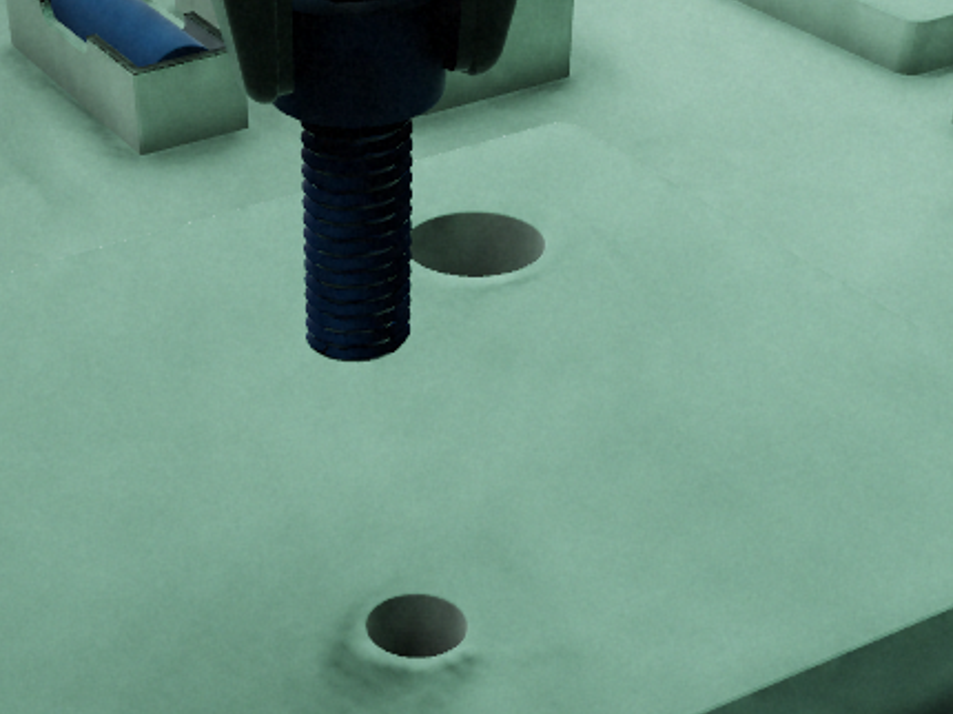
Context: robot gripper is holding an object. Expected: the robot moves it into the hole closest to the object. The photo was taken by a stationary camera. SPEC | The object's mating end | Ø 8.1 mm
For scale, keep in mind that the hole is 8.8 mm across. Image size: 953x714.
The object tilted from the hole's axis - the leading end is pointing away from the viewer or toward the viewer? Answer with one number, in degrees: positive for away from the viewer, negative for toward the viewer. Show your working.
If it were straight, the object would be seen about 60° from end-on
It's seen about 59° from end-on
Its upper end leans 60 - 59 = 1° toward the viewer, so its leading end points away from the viewer
Answer: 1

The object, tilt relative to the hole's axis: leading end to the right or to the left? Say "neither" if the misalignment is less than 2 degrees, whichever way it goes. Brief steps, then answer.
Leading end at (358, 338)
20 mm back along its center line: (356, 93)
If it were straight, that would be at (354, 92)
The difference has a component of 1.5 px to the right
At about 14.03 px/mm, that's 1.5 / 14.03 = 0.1 mm
Its upper end leans asin(0.1 / 20) = 0° that way
Answer: neither

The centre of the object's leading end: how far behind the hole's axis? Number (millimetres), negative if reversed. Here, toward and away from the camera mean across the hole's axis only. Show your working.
Leading end at (358, 338), hole at (416, 624)
Gap along the axis ≈ 30.2 mm
Pushed straight in, it lands at (362, 635)
Its miss has a component of 11.3 px toward the viewer
Scale that way ≈ 7.09 px/mm
Offset = 11.3 / 7.09 = 1.6 mm
Answer: -1.6

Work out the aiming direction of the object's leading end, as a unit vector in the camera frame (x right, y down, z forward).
[0.04, 0.77, 0.63]
